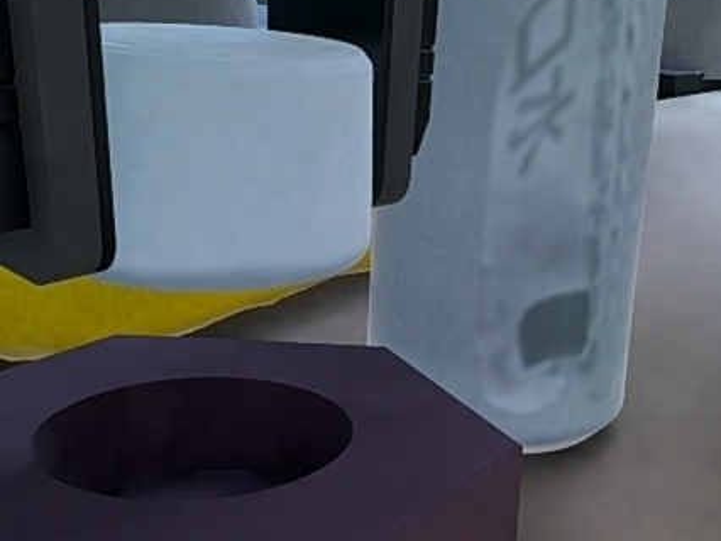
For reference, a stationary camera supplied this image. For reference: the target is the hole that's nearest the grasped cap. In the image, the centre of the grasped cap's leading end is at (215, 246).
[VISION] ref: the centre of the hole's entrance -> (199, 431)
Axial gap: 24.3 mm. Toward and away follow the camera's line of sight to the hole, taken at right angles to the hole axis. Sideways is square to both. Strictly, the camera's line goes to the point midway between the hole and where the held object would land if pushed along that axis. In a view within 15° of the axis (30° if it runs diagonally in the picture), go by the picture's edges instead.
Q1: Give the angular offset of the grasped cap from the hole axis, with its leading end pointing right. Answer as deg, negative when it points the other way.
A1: 1
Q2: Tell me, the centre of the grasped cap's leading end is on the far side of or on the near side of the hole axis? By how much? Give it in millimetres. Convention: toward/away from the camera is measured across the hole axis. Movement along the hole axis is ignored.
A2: 2 mm to the far side
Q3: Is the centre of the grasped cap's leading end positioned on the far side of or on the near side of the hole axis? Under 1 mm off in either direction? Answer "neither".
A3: Far side
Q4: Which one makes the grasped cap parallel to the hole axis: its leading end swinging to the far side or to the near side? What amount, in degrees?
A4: 1° to the near side
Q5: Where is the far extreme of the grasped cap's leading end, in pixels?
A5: (213, 209)
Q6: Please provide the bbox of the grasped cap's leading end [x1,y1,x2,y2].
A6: [45, 209, 370, 293]
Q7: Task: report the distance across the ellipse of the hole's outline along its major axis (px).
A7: 323
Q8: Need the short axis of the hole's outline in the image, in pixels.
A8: 123
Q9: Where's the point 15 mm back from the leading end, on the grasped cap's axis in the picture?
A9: (210, 125)
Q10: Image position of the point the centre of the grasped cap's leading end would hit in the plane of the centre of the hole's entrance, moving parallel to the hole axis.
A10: (221, 424)
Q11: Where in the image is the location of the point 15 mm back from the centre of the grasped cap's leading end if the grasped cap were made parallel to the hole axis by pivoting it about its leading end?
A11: (211, 125)
